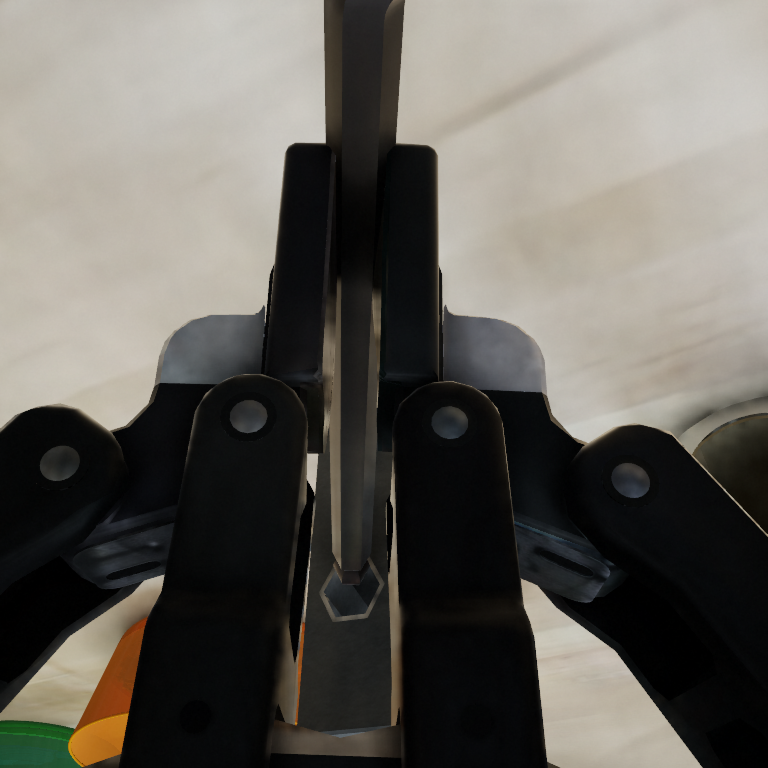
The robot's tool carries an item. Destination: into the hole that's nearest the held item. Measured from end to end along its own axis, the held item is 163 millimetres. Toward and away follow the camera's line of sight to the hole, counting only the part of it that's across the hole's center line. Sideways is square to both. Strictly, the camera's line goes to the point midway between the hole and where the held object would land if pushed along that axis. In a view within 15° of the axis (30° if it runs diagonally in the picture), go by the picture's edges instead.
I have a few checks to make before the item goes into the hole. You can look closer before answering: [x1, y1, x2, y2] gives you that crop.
[230, 480, 420, 670]
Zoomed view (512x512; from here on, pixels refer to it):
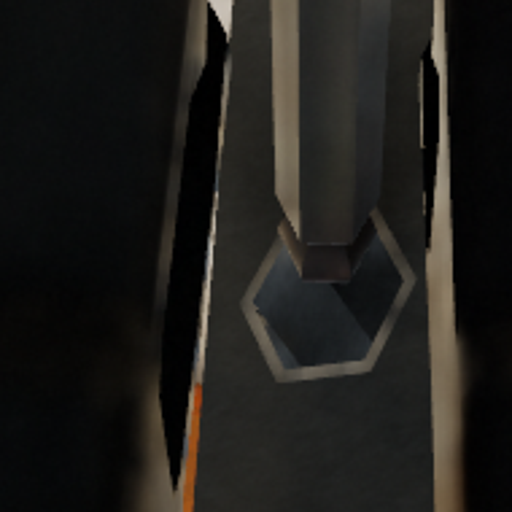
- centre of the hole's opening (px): (327, 292)
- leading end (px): (327, 250)
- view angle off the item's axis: 26 degrees
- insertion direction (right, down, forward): [0.30, 0.62, 0.72]
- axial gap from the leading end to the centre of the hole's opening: 1.2 mm
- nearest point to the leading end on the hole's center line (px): (322, 286)
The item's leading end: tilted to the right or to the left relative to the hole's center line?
left
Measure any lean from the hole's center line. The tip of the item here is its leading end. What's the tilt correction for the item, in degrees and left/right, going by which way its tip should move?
15° right
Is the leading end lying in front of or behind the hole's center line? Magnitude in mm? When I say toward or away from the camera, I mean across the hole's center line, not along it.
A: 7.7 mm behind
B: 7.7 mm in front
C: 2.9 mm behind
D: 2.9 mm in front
C
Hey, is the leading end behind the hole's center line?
yes
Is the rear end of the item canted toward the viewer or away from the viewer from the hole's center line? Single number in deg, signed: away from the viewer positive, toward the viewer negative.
-13
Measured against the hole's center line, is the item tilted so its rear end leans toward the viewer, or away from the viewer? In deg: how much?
13 degrees toward
